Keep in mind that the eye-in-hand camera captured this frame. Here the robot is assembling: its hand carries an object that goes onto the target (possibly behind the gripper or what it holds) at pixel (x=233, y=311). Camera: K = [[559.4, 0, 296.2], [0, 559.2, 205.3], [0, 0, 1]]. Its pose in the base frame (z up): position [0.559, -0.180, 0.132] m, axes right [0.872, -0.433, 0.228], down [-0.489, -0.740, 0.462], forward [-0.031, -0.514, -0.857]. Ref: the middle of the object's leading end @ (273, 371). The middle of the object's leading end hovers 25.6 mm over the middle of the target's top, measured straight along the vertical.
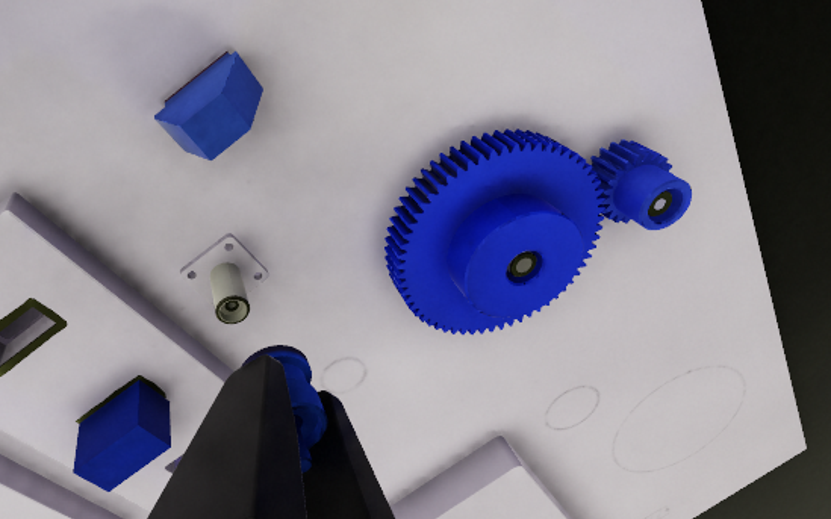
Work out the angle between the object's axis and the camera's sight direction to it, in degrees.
46.0

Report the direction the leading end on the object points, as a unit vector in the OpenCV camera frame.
[-0.25, -0.46, 0.85]

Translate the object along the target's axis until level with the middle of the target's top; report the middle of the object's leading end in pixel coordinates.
(252, 294)

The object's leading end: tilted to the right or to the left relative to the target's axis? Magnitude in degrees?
1.5° left

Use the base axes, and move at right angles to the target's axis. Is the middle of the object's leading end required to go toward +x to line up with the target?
no

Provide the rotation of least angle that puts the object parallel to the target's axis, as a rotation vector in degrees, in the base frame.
[-1, -1, 0]

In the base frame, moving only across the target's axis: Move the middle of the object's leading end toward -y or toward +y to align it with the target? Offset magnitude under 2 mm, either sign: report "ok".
ok

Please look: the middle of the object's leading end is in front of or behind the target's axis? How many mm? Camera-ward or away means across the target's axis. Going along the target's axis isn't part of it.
3.5 mm in front

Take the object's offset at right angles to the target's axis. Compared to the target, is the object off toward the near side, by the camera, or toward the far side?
Toward the near side, 3.5 mm.

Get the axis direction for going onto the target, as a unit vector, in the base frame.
[0.00, 0.00, -1.00]

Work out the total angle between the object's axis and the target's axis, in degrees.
1.6
